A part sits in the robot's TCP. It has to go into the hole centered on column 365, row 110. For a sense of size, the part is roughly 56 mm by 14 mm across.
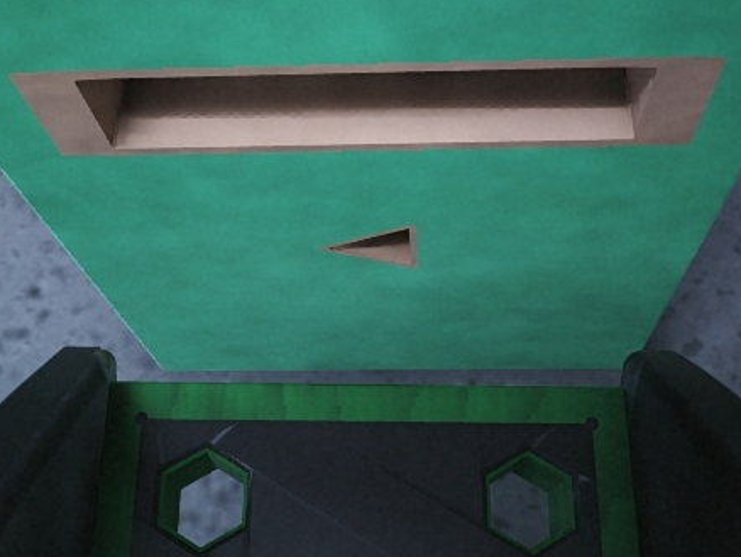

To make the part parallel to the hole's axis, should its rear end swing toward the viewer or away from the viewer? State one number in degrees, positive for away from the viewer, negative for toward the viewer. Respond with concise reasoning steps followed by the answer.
Leading end at [366, 396]
10 mm back along its center line: [365, 488]
If it were straight, that would be at [365, 487]
The difference has a component of 0.9 px away from the viewer
At about 1.67 px/mm, that's 0.9 / 1.67 = 0.5 mm
Its rear end leans asin(0.5 / 10) = 3° that way, so its leading end points toward the viewer
=> -3

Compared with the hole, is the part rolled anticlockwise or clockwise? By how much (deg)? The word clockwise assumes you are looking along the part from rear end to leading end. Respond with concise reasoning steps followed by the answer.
Across its leading end, its midline runs from [119, 393] to [611, 399]
Matched to the hole, that would run from [124, 398] to [615, 395]
So it's rolled about 5° clockwise
=> clockwise, 5 deg

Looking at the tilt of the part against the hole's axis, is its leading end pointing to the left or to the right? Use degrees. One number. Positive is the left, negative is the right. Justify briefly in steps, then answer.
Leading end at [366, 396]
10 mm back along its center line: [365, 488]
If it were straight, that would be at [365, 487]
The difference has a component of 0.5 px to the right
At about 9.11 px/mm, that's 0.5 / 9.11 = 0.1 mm
Its rear end leans asin(0.1 / 10) = 1° that way, so its leading end points to the left
=> 1

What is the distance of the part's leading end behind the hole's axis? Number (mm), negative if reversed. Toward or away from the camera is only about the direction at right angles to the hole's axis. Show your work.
Leading end at [366, 396], hole at [365, 110]
Gap along the axis ≈ 23.1 mm
Pushed straight in, it lands at [368, 211]
Its miss has a component of 99.8 px away from the viewer
Scale that way ≈ 3.95 px/mm
Offset = 99.8 / 3.95 = 25.3 mm
=> 25.3
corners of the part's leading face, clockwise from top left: [107, 380], [626, 386], [598, 411], [130, 405]
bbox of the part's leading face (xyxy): [107, 380, 626, 411]
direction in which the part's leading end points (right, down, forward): [0.01, -0.91, 0.41]
